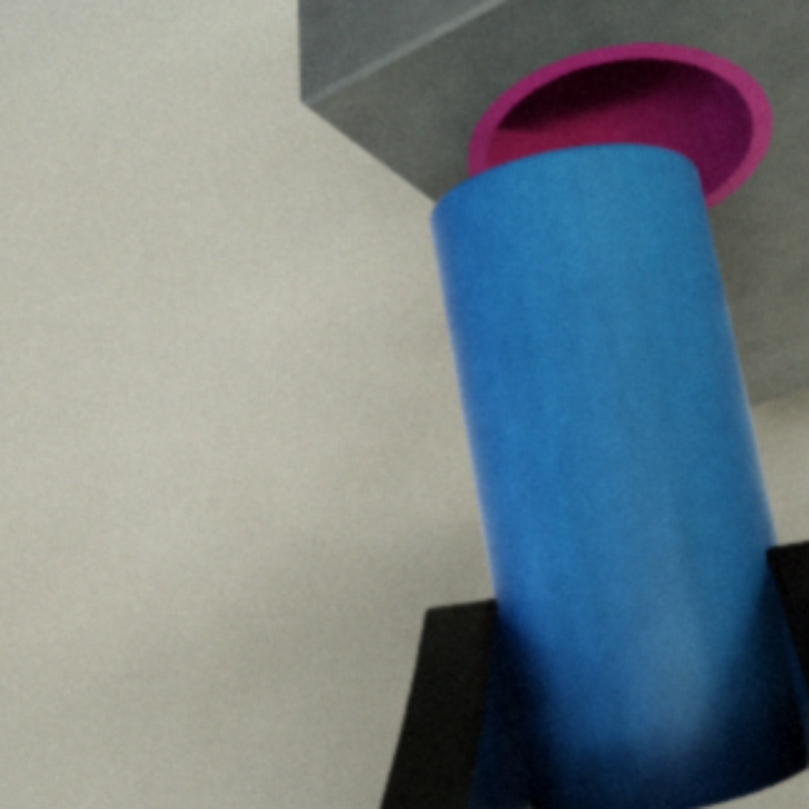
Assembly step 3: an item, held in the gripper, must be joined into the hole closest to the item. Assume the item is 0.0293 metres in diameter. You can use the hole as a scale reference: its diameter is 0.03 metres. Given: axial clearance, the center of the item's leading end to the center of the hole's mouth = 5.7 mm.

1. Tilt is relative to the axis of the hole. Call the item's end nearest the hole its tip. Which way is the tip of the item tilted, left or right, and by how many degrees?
Left, 2 degrees
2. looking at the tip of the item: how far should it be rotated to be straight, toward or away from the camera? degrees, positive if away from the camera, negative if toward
+16°
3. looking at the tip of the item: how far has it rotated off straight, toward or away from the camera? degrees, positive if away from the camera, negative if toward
-16°
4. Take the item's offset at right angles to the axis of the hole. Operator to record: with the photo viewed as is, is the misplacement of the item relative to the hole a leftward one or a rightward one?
Leftward
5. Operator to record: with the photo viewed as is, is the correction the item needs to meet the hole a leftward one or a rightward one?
Rightward
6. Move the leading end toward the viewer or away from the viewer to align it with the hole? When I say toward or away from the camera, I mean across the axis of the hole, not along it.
away
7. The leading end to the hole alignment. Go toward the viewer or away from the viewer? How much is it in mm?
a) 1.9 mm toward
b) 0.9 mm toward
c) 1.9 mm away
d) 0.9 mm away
c
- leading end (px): (563, 195)
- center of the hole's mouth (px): (621, 152)
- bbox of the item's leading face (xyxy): [427, 138, 696, 240]
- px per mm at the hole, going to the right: 8.9
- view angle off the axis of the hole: 53°
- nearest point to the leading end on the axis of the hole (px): (628, 194)
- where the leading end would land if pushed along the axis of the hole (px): (557, 152)
